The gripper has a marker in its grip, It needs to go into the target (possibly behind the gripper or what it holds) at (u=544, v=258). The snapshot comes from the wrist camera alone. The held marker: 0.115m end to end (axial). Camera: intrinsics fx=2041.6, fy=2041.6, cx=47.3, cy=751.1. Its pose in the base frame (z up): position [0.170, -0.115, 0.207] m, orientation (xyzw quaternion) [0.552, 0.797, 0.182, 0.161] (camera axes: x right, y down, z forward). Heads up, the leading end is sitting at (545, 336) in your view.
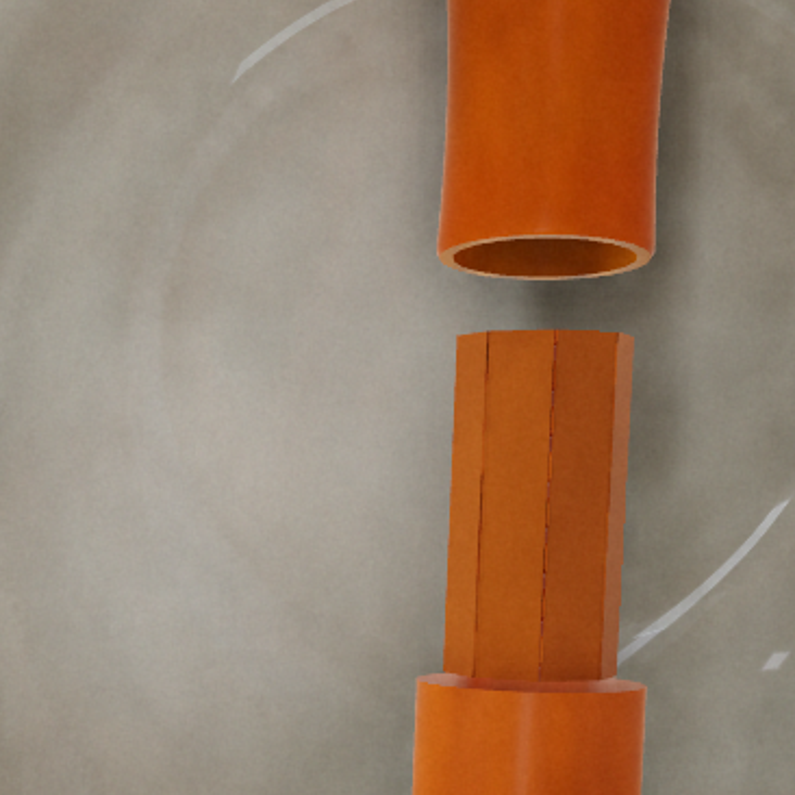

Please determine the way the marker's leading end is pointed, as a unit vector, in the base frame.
[-0.88, -0.32, -0.35]

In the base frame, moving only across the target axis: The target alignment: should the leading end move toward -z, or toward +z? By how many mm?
-z, 9.6 mm

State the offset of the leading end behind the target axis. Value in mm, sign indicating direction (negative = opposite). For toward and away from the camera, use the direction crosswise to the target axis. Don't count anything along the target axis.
-10.9

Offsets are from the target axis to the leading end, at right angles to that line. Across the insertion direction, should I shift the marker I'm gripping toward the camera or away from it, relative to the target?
I should shift it away from the camera.

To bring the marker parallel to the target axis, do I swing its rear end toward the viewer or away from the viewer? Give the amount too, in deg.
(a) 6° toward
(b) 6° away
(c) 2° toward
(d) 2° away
a

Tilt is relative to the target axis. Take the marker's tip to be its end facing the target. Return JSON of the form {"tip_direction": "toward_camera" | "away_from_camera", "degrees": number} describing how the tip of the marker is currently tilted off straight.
{"tip_direction": "toward_camera", "degrees": 6}

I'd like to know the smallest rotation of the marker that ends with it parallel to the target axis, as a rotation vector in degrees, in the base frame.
[2, -5, -1]

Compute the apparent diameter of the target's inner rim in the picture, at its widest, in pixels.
184 px

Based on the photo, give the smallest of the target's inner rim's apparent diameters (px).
39 px

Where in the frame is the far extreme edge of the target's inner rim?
(543, 277)

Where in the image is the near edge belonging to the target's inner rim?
(545, 237)

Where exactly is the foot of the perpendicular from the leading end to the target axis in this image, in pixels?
(538, 359)

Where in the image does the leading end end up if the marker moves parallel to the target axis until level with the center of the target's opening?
(550, 227)

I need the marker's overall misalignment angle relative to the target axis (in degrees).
6°
